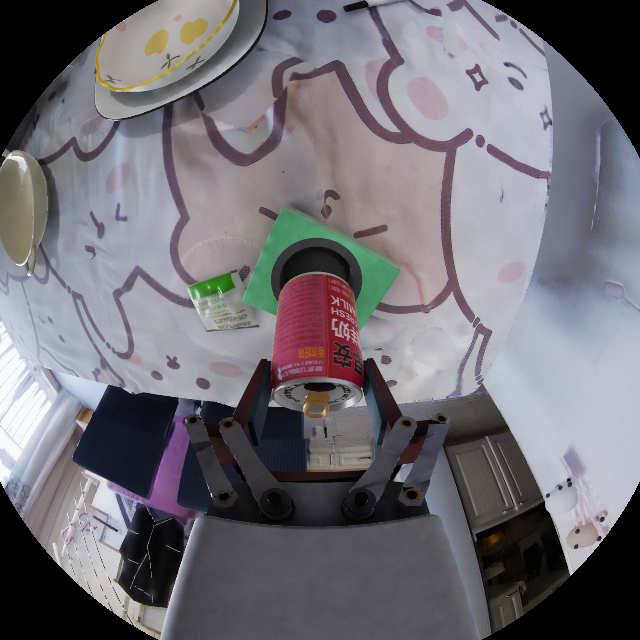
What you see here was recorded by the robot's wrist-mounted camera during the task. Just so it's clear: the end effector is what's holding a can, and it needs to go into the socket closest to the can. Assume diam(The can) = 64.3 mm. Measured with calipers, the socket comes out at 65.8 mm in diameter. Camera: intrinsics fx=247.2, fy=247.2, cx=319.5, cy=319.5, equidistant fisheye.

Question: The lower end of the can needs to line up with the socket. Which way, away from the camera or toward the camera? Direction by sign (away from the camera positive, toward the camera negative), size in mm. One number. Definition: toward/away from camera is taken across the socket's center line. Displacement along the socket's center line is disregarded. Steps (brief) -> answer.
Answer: Leading end at x=316, y=299, socket at x=316, y=282
Gap along the axis ≈ 12.6 mm
Pushed straight in, it lands at x=316, y=293
Its miss has a component of 10.4 px away from the camera
Scale that way ≈ 1.02 px/mm
Offset = 10.4 / 1.02 = 10.2 mm
Answer: -10.2
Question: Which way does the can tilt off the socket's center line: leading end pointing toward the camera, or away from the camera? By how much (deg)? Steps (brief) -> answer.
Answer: If it were straight, the can would be seen about 26° from end-on
It's seen about 47° from end-on
Its rear end leans 47 - 26 = 21° away from the camera, so its leading end points toward the camera
Answer: 21 degrees toward
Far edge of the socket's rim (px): x=316, y=315
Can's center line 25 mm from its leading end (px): x=316, y=322
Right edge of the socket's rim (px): x=353, y=282
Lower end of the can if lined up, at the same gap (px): x=316, y=288
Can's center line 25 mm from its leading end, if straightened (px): x=316, y=313
